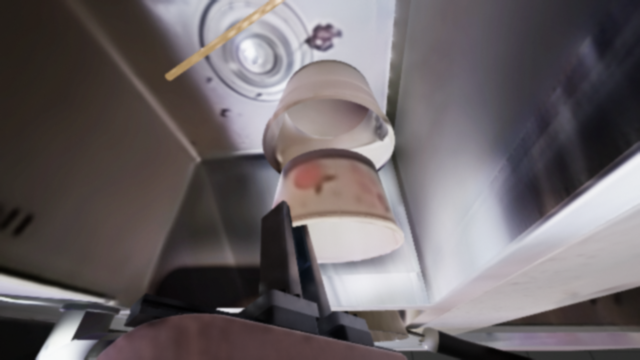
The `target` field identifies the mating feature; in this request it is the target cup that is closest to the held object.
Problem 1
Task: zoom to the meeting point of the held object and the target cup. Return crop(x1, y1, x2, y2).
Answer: crop(190, 20, 460, 290)
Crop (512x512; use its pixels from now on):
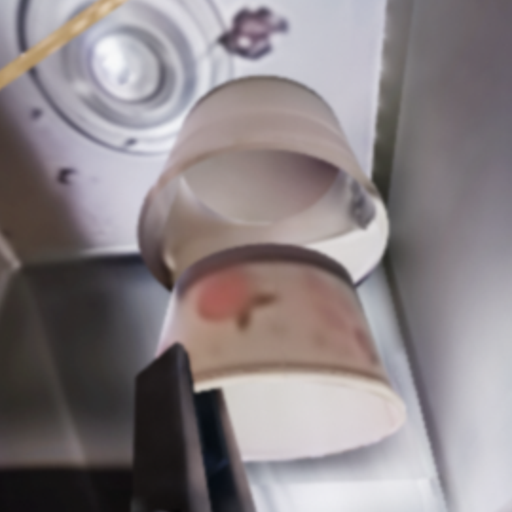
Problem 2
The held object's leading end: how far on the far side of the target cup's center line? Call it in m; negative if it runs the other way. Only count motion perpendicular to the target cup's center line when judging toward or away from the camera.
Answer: +0.008
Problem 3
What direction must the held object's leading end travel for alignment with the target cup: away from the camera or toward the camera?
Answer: Toward
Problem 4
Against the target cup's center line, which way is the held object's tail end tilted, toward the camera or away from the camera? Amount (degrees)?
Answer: Away, 5°
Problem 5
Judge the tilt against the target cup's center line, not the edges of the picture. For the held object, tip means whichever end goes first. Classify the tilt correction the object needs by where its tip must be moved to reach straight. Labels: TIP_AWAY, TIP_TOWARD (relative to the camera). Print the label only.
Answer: TIP_AWAY
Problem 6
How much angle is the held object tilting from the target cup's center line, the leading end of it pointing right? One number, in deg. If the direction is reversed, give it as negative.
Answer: -1
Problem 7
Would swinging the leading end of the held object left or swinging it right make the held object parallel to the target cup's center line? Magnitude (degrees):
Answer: Right, 1°
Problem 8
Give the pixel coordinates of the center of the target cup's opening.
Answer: x=261, y=249
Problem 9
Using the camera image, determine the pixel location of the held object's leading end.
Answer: x=263, y=300
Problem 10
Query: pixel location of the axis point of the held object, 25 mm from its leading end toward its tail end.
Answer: x=265, y=344
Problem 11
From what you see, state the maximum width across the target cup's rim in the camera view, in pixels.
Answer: 237 px
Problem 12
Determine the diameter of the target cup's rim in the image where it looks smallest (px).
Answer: 166 px
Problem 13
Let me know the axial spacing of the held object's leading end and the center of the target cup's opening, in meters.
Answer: 0.028 m
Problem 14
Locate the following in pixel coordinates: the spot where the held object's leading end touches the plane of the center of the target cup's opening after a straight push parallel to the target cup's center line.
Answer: x=262, y=259
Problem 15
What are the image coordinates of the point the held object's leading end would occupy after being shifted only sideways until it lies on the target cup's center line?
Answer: x=262, y=291
